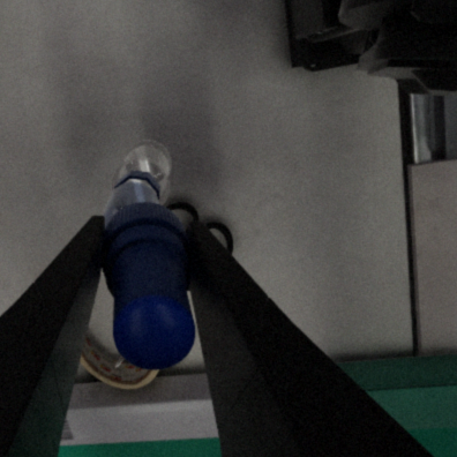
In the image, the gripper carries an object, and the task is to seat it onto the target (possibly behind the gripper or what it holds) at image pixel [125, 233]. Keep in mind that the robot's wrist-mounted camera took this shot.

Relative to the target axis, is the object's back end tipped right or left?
right
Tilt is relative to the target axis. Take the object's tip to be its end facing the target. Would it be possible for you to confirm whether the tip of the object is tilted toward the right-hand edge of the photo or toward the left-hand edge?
It is tilted toward the left-hand edge.
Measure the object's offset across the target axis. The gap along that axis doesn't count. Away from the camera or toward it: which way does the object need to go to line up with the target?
away
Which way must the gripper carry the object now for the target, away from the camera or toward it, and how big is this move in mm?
Away from the camera, 2.5 mm.
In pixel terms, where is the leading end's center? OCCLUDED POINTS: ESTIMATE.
(144, 241)
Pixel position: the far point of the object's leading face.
(135, 277)
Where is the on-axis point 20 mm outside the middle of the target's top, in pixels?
(116, 260)
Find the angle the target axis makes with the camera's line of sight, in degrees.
25°
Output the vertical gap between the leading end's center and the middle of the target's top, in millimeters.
7.4 mm
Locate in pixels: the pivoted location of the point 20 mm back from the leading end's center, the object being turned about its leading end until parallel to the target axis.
(139, 272)
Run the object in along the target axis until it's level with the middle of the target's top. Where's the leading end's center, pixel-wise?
(146, 232)
